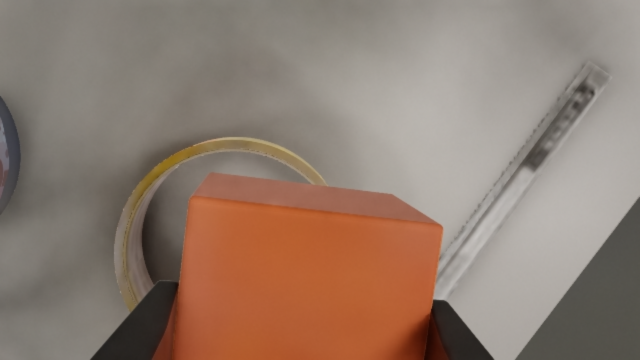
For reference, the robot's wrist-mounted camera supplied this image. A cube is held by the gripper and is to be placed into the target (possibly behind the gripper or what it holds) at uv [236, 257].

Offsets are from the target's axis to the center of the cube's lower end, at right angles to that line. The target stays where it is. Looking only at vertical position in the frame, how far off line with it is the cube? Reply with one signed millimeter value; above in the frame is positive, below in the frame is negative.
+10 mm
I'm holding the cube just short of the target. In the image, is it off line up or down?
up
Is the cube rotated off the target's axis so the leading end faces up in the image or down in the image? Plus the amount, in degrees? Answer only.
0.2° down
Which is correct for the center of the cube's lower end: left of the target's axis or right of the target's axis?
Right
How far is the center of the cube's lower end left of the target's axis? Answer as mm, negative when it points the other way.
-18
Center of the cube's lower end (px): [290, 278]
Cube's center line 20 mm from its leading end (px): [294, 299]
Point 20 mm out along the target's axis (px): [233, 271]
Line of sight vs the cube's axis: 15.2°
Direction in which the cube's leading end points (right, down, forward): [-0.10, -0.11, 0.99]
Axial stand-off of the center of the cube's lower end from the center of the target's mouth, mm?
Hard to tell when looking along the axis: probably 52 to 77 mm. A side view would help.
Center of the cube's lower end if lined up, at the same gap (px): [224, 314]
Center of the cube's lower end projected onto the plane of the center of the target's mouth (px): [284, 231]
